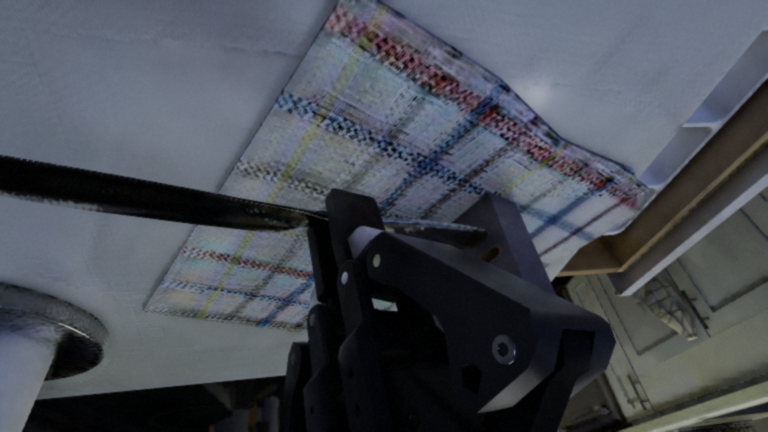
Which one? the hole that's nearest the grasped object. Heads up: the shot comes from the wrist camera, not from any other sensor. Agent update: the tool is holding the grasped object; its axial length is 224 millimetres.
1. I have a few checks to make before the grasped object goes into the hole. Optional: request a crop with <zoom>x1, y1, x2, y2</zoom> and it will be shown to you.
<zoom>380, 170, 550, 340</zoom>
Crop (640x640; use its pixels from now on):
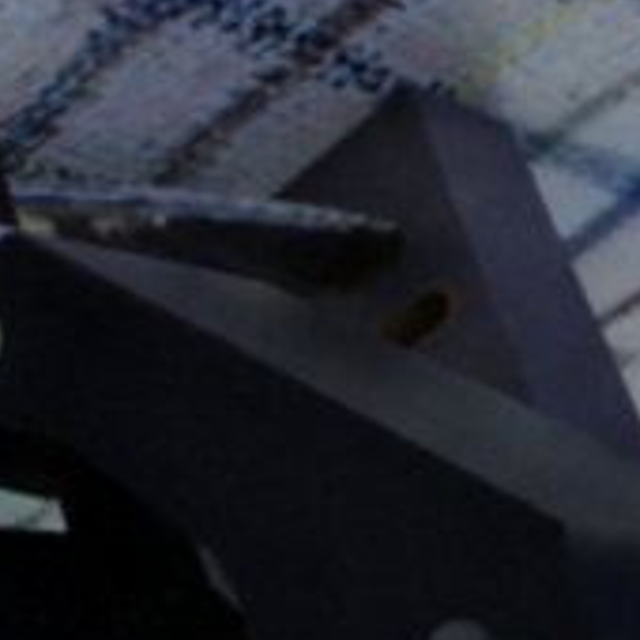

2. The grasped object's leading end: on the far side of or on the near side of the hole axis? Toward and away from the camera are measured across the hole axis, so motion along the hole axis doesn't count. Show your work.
Leading end at (379, 265), hole at (397, 334)
Gap along the axis ≈ 1.9 mm
Pushed straight in, it lands at (387, 268)
Its miss has a component of 29.6 px to the far side
Scale that way ≈ 4.8 px/mm
Offset = 29.6 / 4.8 = 6.2 mm
Final answer: far side

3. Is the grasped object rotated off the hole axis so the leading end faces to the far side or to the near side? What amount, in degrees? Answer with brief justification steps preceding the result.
If it were straight, the grasped object would be seen about 45° from end-on
It's seen about 37° from end-on
Its back end leans 45 - 37 = 8° to the near side, so its leading end points to the far side
Final answer: far side, 8°

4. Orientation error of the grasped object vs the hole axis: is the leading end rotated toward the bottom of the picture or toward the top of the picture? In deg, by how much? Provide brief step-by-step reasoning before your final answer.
Leading end at (379, 265)
50 mm back along its center line: (148, 229)
If it were straight, that would be at (127, 178)
The difference has a component of 42.7 px toward the bottom of the picture
At about 7.36 px/mm, that's 42.7 / 7.36 = 5.8 mm
Its back end leans asin(5.8 / 50) = 7° that way, so its leading end points toward the top of the picture
Final answer: up, 7°

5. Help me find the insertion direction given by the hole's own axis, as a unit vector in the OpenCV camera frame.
[0.82, 0.27, 0.50]

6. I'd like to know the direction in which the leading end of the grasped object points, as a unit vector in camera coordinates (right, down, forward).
[0.78, 0.13, 0.62]

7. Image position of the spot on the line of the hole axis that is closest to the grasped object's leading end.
(388, 331)
